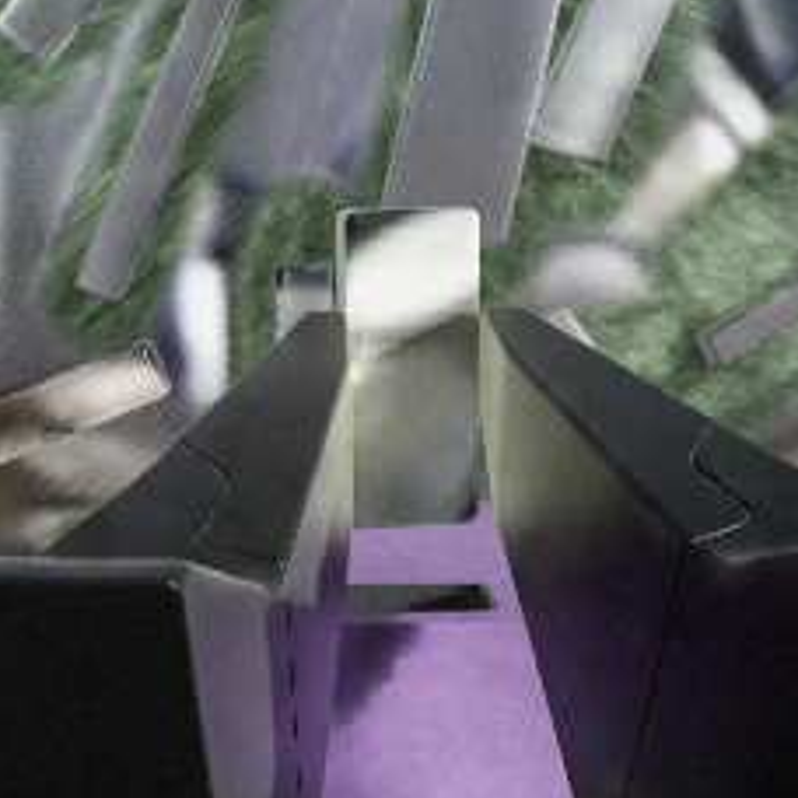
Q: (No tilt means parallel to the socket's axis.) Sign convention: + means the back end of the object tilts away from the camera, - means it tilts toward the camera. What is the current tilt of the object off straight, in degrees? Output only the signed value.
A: -5
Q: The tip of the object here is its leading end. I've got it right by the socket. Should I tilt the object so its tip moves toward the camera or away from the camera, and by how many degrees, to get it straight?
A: Tip toward the camera, 5°
